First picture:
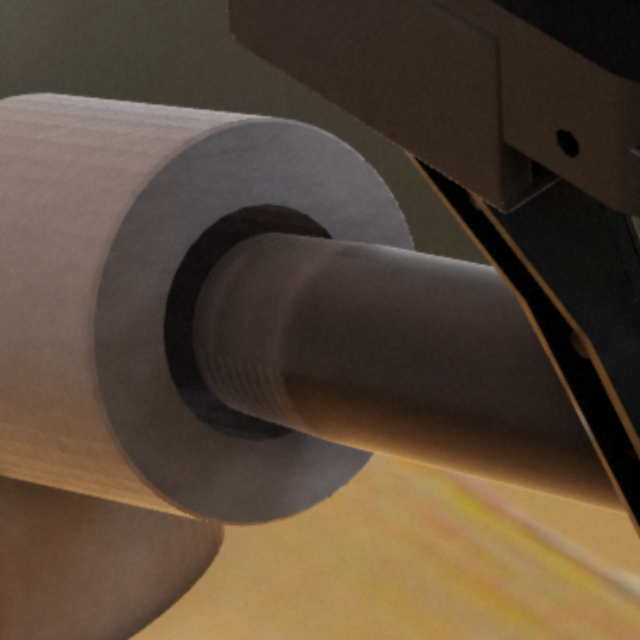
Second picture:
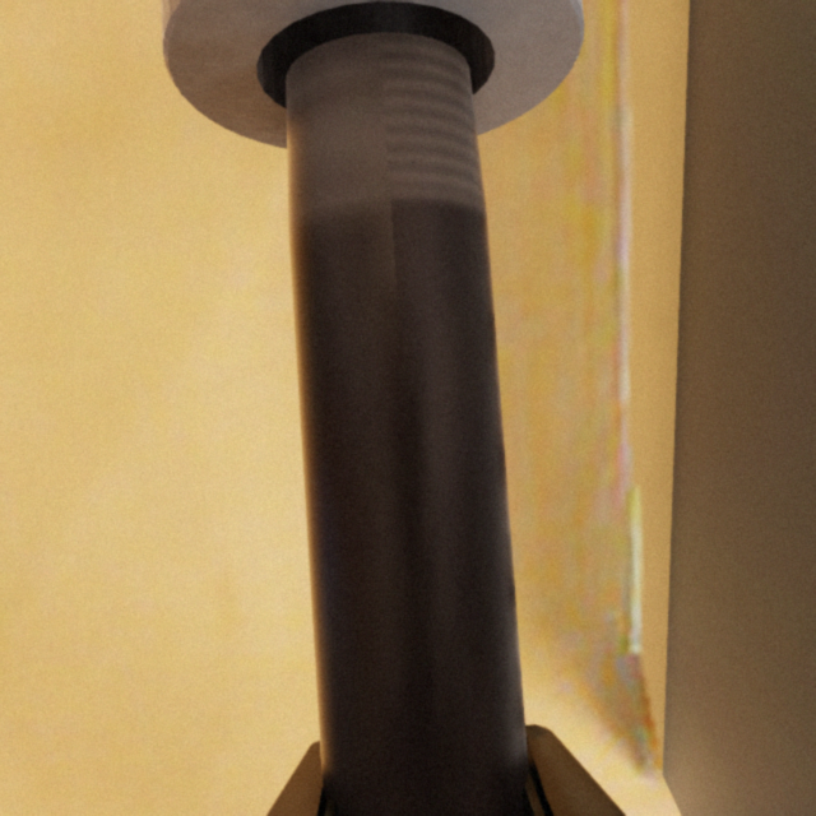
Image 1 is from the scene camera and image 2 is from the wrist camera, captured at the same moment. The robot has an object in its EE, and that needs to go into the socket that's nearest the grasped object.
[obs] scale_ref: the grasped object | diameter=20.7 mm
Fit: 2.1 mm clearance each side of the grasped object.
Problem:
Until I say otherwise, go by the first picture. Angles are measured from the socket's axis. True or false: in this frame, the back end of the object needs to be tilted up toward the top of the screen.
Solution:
True
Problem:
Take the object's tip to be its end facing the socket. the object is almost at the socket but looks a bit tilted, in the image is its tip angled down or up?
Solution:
its tip is angled up.
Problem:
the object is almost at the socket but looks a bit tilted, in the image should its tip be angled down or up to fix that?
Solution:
its tip should be angled down.
